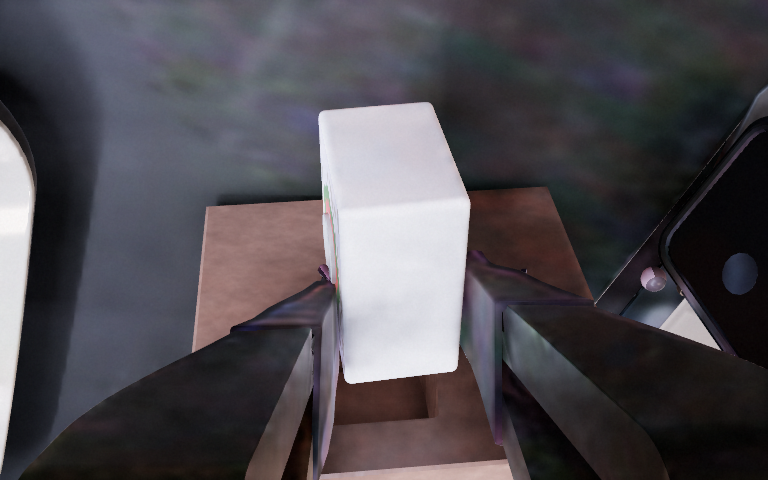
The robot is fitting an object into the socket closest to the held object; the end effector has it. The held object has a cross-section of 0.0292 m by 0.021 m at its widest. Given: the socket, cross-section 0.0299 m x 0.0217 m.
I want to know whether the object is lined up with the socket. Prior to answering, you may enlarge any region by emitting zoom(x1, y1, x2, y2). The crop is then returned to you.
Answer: zoom(180, 10, 650, 480)
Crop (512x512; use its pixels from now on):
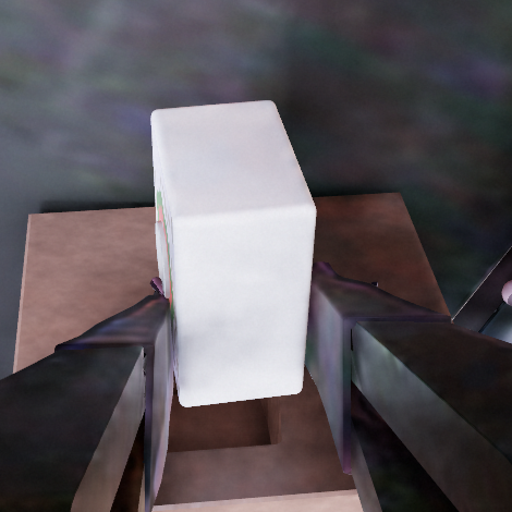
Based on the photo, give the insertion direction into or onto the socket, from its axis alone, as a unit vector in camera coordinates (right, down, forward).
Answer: [0.00, 0.78, 0.63]
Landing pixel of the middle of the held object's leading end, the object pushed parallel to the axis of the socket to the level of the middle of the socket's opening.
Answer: [227, 379]
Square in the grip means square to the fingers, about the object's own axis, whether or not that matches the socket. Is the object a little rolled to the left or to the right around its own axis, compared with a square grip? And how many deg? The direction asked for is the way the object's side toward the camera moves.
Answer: 6 deg right
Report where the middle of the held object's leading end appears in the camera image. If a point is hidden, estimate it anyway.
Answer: [227, 337]
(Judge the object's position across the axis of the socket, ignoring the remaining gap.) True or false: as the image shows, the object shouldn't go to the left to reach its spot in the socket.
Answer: False
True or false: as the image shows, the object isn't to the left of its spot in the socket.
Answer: True
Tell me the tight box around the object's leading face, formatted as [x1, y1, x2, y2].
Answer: [159, 275, 303, 411]
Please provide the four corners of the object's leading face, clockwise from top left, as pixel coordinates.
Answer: [159, 286], [267, 275], [303, 396], [180, 411]
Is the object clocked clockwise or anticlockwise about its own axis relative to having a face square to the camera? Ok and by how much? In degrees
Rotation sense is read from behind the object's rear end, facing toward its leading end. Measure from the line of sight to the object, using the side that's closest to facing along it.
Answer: 10 deg anticlockwise
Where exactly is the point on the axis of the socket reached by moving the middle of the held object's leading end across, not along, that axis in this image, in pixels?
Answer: [212, 338]
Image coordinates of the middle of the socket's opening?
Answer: [212, 380]
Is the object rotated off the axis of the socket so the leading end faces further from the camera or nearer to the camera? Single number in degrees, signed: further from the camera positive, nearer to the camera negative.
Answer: 0
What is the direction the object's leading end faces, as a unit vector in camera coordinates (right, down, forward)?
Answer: [0.00, 0.77, 0.63]
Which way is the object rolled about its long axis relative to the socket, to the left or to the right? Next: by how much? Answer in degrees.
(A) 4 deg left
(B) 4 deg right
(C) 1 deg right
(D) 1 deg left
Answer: B
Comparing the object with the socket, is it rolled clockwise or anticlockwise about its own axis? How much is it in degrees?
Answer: 4 deg anticlockwise
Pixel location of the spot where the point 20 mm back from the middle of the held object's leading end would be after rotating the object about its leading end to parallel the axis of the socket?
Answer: [227, 244]
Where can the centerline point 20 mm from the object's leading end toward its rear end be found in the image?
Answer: [227, 244]
